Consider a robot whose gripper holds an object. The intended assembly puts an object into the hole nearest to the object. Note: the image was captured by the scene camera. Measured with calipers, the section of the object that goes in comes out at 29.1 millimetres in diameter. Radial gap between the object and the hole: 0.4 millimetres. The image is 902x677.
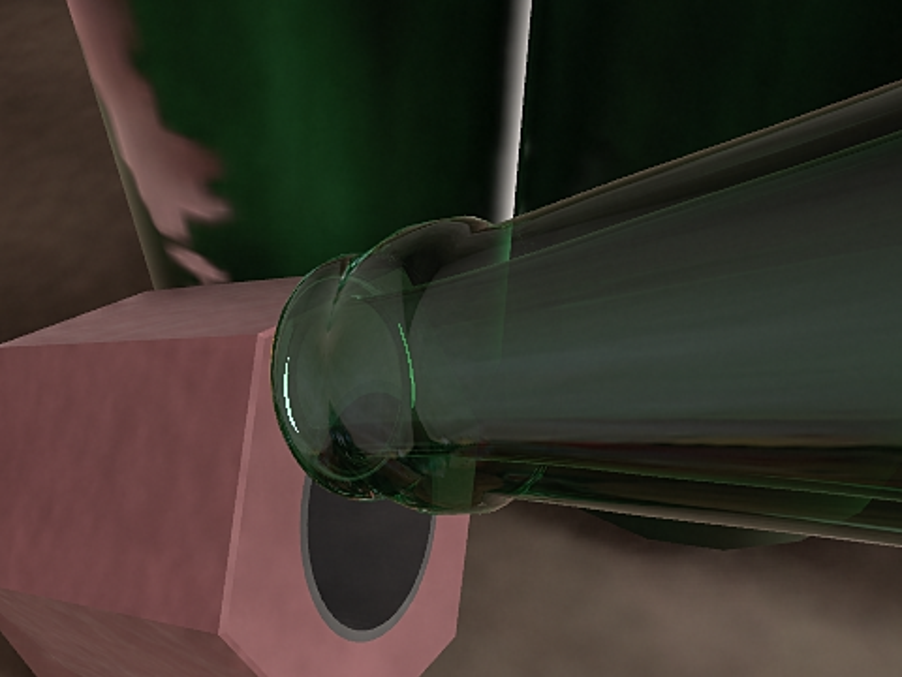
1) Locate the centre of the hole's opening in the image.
(375, 511)

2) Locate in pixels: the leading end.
(345, 380)

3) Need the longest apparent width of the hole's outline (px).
240 px

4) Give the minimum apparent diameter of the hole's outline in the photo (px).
123 px

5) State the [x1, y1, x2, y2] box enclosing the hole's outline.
[307, 391, 432, 630]

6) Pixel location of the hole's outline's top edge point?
(382, 392)

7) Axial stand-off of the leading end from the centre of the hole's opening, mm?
3.6 mm

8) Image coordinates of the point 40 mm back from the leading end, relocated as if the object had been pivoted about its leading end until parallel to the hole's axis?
(750, 377)

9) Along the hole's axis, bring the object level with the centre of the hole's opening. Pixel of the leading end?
(319, 381)

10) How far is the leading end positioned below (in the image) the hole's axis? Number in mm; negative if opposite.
-15.3

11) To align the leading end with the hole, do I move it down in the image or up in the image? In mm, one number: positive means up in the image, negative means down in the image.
-15.3

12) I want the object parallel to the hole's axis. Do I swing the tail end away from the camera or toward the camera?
away

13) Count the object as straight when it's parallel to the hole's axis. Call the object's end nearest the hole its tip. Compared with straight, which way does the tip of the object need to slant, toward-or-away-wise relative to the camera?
Toward the camera

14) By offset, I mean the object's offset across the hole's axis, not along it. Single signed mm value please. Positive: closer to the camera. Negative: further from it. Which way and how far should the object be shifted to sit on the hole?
-14.0

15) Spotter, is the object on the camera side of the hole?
Yes

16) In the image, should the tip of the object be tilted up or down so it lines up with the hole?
up

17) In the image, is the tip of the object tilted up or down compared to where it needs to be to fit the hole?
down
